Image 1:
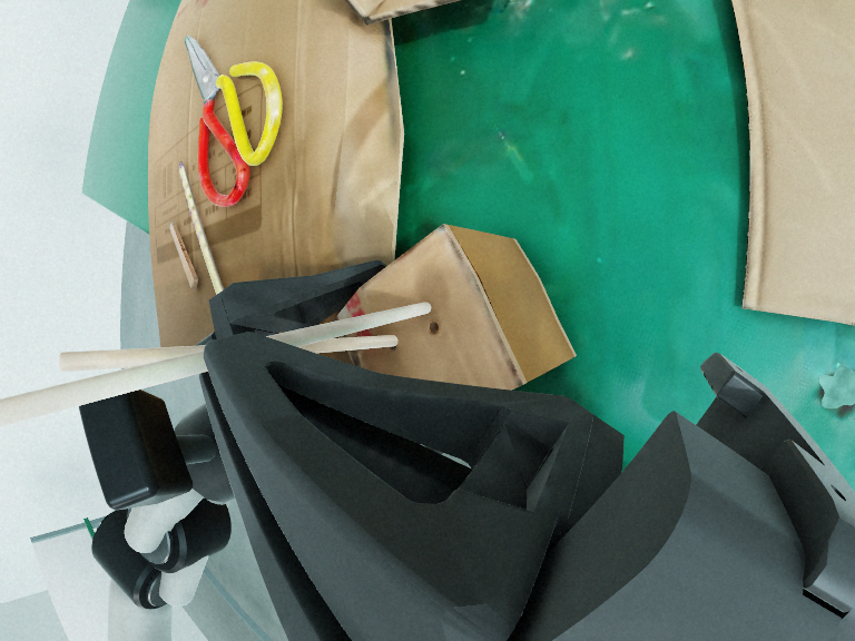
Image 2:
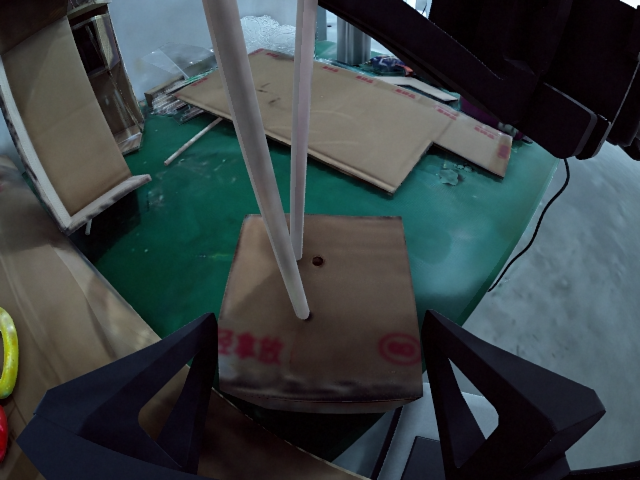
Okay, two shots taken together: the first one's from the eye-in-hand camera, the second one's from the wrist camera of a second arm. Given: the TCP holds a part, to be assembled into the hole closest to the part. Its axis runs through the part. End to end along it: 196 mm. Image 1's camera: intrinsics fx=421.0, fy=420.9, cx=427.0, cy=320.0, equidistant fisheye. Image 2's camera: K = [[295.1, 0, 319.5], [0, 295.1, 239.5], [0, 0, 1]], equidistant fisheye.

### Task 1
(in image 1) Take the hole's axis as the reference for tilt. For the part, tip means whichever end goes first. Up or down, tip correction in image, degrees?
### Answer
Down 3.9°
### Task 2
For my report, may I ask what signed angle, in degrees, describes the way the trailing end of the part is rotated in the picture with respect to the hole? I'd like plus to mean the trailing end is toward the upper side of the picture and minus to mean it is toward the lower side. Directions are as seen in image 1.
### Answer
-3.9°
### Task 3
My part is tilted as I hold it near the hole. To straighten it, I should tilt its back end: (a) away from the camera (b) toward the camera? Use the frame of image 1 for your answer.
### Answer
a
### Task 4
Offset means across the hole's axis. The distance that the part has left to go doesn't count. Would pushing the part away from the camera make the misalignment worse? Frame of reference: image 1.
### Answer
Yes
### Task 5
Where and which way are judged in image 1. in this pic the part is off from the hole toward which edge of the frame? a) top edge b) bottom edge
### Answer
a
